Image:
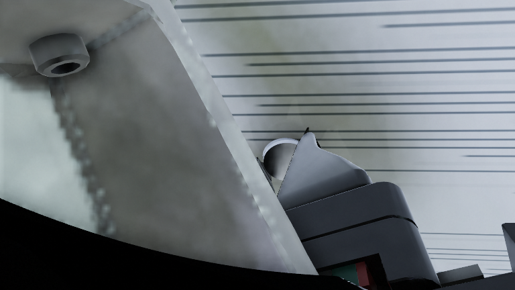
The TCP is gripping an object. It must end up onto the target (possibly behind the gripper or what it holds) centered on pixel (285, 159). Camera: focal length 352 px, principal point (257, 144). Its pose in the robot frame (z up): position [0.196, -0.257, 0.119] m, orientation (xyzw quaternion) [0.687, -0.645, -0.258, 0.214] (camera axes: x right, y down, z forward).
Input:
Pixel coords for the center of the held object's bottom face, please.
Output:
(287, 158)

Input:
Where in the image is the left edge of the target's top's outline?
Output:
(262, 158)

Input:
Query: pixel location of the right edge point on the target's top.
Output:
(309, 159)

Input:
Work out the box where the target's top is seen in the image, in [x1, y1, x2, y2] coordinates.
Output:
[262, 141, 308, 175]

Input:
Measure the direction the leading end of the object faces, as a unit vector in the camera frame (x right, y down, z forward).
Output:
[0.07, -0.56, 0.83]

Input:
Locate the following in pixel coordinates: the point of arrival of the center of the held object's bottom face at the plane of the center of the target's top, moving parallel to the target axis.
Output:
(287, 155)

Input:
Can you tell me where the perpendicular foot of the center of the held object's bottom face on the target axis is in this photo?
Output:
(285, 162)

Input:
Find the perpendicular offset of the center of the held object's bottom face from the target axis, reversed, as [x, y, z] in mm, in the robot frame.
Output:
[-2.5, 0.4, 0.0]

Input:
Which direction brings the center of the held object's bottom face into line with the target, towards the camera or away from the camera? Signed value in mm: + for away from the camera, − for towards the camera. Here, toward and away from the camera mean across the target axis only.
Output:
2.4

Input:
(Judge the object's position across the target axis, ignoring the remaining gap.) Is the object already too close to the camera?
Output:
Yes

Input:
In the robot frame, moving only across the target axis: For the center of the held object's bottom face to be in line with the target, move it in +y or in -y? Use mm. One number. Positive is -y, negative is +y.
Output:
-0.4

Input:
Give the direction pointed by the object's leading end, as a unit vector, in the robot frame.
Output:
[-0.09, 0.00, -1.00]

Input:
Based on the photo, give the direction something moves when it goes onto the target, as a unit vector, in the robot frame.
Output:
[0.00, 0.00, -1.00]

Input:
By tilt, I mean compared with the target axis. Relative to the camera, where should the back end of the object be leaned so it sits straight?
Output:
Away from the camera

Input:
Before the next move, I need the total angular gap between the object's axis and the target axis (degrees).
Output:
5
